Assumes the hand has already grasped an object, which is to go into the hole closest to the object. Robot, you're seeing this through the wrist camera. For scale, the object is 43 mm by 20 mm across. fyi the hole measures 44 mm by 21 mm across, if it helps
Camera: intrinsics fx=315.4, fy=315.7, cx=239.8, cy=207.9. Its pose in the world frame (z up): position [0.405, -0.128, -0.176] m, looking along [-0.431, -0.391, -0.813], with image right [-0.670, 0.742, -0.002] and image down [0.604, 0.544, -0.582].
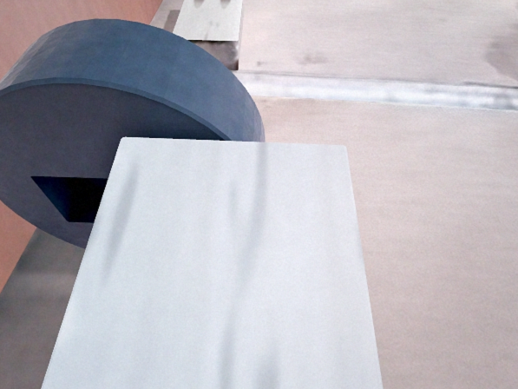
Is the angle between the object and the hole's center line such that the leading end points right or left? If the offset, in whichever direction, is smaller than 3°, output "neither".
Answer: neither

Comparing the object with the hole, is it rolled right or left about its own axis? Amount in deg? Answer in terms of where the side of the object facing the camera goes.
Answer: Right, 1°

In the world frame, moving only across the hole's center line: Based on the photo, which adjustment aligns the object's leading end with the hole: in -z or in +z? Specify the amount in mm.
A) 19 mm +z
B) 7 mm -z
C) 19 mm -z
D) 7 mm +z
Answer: C

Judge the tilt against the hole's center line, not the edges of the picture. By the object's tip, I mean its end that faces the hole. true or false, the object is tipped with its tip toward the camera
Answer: true

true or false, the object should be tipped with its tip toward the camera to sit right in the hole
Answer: false

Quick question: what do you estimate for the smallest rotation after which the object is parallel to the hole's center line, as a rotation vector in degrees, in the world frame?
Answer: [3, -4, 0]

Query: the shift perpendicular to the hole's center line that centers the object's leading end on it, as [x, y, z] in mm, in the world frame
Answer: [18.6, -22.8, -18.5]

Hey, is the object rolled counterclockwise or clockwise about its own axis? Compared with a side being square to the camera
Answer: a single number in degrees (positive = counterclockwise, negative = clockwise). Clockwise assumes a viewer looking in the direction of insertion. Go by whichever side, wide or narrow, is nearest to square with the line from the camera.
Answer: +4

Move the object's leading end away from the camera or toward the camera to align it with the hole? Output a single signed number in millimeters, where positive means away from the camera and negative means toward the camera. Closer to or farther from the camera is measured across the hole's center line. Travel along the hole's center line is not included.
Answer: +26

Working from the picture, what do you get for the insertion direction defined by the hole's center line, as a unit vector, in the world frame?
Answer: [-0.78, -0.63, 0.00]
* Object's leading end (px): (233, 171)
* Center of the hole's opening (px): (128, 204)
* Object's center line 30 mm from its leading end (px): (222, 314)
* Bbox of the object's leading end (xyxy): [120, 135, 347, 200]
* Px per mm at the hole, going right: 3.8
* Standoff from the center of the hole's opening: 4 mm
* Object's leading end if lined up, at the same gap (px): (125, 214)
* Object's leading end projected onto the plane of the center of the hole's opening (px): (234, 159)
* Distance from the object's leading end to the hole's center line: 35 mm
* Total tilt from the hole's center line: 6°
